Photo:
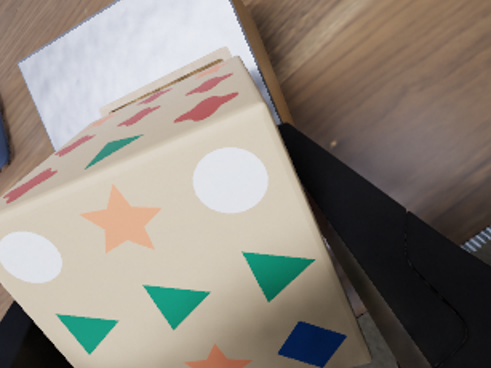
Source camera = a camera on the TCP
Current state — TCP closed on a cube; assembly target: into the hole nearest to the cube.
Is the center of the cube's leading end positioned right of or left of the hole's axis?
right
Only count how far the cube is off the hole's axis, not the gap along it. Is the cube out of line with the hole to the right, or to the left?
right
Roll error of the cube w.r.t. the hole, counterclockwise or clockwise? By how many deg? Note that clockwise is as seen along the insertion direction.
clockwise, 1°
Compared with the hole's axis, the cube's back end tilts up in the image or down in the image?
down
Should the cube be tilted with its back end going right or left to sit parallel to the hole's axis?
left
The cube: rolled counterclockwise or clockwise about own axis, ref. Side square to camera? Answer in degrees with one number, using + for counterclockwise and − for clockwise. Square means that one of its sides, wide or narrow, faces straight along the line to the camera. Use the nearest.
33
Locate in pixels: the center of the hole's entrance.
(187, 150)
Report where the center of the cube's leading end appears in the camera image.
(196, 159)
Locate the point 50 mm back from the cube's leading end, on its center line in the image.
(180, 272)
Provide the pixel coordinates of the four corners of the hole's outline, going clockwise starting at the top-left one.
(107, 112), (222, 56), (279, 193), (157, 230)
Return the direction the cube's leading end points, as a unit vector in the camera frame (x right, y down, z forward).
[0.05, -0.33, 0.94]
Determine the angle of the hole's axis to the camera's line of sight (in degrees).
23°
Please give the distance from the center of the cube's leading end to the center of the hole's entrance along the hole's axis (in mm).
17.4 mm
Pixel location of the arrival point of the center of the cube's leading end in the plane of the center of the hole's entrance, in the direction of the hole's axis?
(209, 149)
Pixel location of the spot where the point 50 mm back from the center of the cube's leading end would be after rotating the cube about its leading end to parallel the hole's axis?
(121, 222)
